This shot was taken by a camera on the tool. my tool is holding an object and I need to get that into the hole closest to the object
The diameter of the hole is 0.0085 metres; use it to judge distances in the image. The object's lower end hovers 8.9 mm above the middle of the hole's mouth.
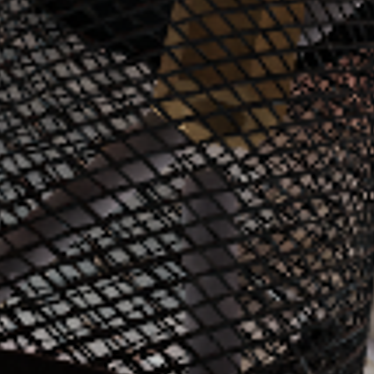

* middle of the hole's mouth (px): (216, 116)
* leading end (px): (207, 168)
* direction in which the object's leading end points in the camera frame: [-0.03, -1.00, -0.02]
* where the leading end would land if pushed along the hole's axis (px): (219, 110)
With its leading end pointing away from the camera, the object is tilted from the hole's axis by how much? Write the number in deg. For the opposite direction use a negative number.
-14
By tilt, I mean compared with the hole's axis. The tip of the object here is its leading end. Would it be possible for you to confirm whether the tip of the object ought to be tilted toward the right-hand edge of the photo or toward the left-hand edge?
It ought to be tilted toward the right-hand edge.
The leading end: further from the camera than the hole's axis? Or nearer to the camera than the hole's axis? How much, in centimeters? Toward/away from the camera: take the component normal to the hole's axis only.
nearer, 0.18 cm
